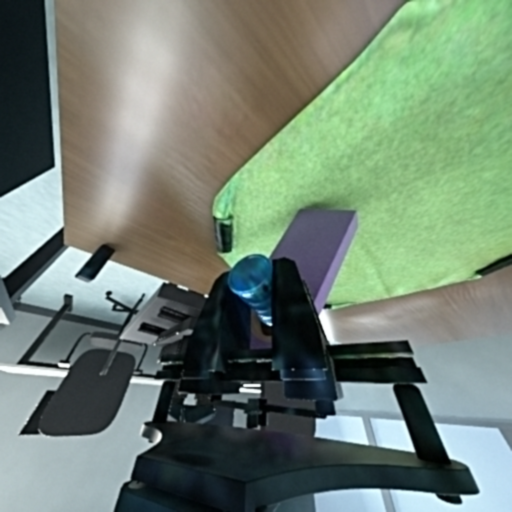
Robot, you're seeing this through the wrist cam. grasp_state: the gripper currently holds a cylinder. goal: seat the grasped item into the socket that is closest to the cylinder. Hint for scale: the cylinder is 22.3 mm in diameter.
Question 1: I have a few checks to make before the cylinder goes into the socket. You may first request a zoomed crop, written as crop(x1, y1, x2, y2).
crop(230, 250, 340, 360)
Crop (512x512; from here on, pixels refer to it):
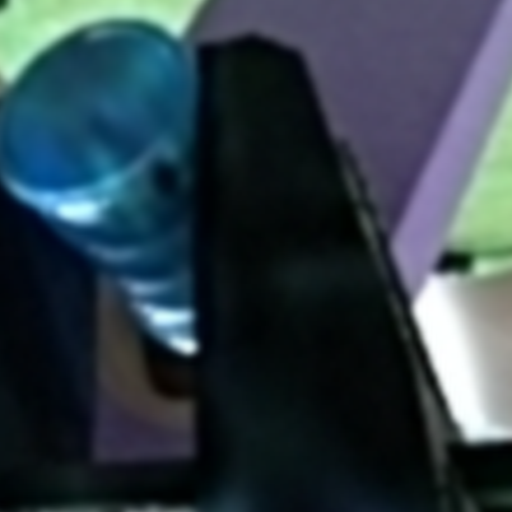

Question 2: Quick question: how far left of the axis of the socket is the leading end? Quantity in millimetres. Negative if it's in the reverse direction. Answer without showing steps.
-6.4

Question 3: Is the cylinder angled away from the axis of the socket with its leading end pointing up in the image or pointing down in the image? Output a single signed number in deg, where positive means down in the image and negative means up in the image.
4.0

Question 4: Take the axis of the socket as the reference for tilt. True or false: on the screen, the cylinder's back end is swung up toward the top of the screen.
True
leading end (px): [210, 262]
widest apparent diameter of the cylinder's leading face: 177 px
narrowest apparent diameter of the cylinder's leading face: 152 px
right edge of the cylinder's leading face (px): [295, 245]
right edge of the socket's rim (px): [288, 279]
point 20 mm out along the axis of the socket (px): [132, 236]
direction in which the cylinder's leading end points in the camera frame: [0.42, 0.65, 0.63]
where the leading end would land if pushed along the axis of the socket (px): [237, 293]
